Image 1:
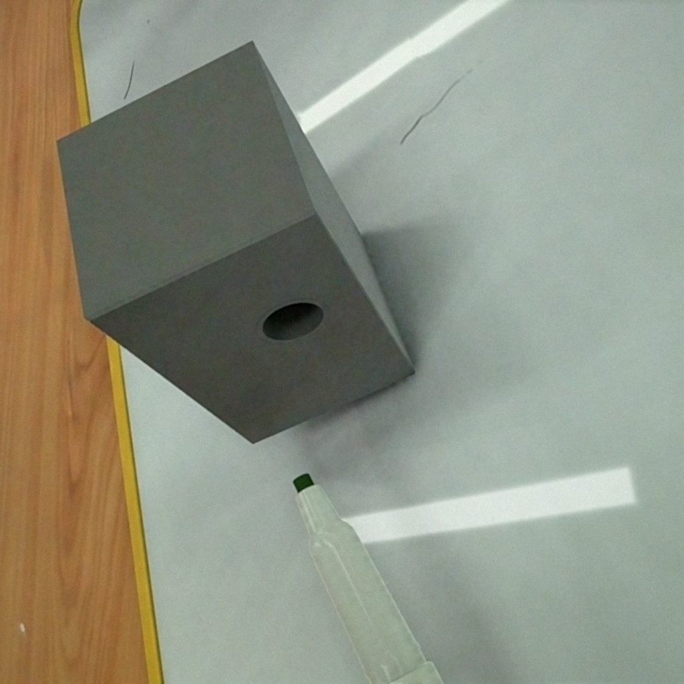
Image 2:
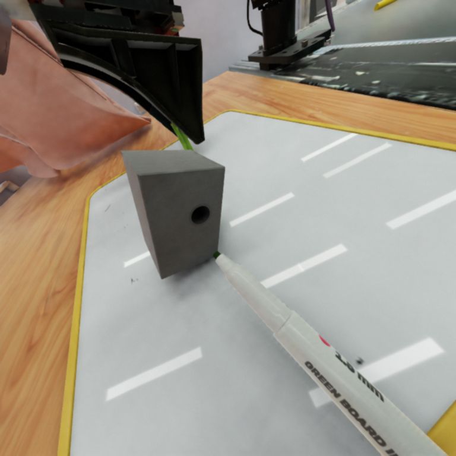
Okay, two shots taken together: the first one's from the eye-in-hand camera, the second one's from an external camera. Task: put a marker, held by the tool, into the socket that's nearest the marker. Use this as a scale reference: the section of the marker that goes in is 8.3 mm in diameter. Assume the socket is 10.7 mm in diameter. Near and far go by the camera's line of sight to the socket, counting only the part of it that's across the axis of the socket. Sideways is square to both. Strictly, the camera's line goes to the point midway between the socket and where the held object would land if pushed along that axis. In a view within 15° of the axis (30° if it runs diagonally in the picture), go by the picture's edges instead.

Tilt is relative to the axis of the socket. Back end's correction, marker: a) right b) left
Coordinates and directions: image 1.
b
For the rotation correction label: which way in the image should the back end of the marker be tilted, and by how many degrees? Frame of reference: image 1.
Left, 10°
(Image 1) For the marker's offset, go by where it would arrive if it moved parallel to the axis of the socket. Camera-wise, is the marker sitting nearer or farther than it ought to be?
farther
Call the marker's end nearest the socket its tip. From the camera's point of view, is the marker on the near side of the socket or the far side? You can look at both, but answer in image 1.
The far side.
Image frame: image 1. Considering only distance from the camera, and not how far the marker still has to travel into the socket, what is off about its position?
It is too far from the camera
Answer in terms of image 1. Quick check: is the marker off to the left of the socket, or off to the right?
It's off to the left.
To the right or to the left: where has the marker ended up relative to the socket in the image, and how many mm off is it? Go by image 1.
To the left, 6.2 mm
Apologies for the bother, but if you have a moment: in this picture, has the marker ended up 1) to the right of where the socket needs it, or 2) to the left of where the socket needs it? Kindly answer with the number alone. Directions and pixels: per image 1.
2
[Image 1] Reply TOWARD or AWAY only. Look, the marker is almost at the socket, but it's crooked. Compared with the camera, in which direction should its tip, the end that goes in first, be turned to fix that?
AWAY
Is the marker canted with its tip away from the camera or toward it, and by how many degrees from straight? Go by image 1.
Tip toward the camera, 5°
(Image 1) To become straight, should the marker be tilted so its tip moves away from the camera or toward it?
It should be tilted so its tip moves away from the camera.
